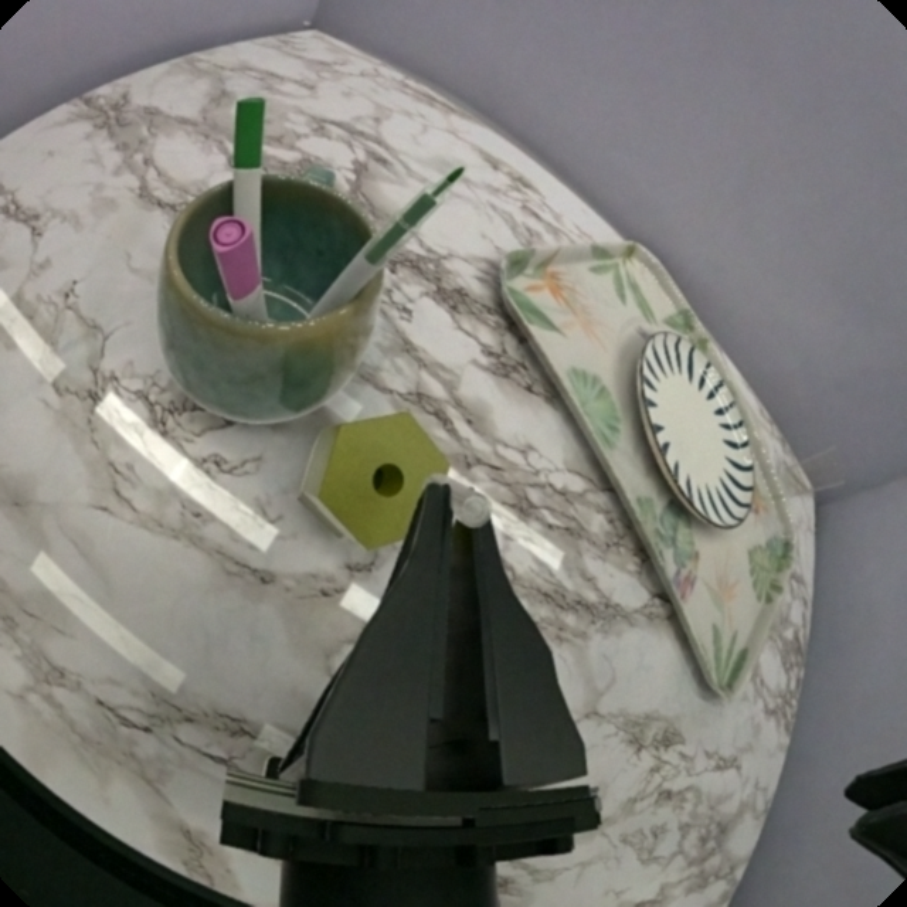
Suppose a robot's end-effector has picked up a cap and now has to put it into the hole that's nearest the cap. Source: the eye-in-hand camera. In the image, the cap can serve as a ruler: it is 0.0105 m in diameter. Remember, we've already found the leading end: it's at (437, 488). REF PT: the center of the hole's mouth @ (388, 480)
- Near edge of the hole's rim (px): (372, 477)
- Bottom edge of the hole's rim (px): (386, 497)
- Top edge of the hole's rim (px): (390, 463)
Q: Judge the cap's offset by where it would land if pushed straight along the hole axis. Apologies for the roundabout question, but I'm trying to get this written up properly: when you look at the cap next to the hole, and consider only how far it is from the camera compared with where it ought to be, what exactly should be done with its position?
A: Move it closer to the camera
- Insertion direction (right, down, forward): [-0.50, 0.00, 0.87]
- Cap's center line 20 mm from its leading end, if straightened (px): (468, 492)
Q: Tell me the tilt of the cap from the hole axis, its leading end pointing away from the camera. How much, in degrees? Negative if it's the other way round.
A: 13
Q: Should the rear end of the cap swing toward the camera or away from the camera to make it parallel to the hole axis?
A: Away
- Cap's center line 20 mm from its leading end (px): (453, 497)
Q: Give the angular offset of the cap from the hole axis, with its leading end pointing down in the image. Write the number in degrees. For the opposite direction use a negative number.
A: -6
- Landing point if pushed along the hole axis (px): (399, 482)
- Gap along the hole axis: 33 mm
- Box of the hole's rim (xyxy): [372, 463, 404, 497]
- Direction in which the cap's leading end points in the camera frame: [-0.27, -0.06, 0.96]
